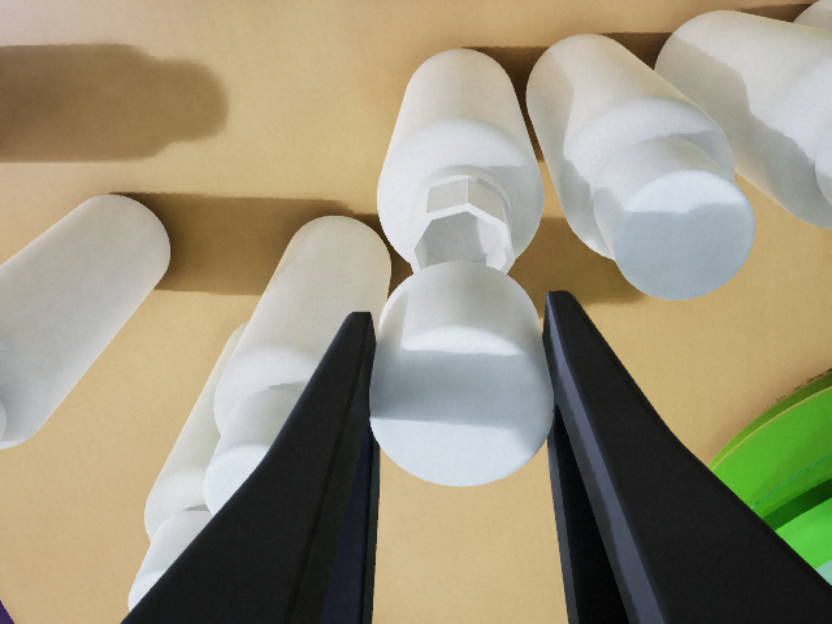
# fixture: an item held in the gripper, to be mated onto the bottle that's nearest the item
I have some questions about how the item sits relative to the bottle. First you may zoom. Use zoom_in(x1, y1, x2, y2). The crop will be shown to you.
zoom_in(280, 120, 670, 510)
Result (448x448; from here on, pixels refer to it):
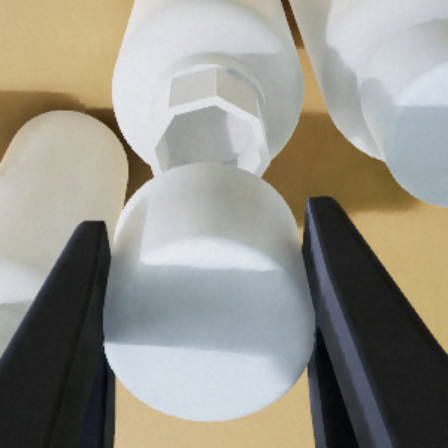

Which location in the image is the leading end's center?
[206, 247]

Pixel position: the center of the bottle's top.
[208, 155]

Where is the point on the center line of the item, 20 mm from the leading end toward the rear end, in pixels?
[207, 325]

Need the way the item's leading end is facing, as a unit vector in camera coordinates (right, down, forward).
[0.04, -0.43, 0.90]

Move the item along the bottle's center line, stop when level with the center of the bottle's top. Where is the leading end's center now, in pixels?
[206, 172]

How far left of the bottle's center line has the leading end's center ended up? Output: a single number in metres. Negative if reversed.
0.000

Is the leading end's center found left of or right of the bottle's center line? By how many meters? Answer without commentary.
0.000 m

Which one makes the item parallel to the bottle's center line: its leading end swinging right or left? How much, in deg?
right, 0.6 degrees

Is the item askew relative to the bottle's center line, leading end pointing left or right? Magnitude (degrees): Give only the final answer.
left, 0.6 degrees

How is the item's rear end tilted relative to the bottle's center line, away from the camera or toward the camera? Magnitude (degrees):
toward, 1.2 degrees

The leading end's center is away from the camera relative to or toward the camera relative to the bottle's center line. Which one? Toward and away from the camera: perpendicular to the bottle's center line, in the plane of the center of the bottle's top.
away
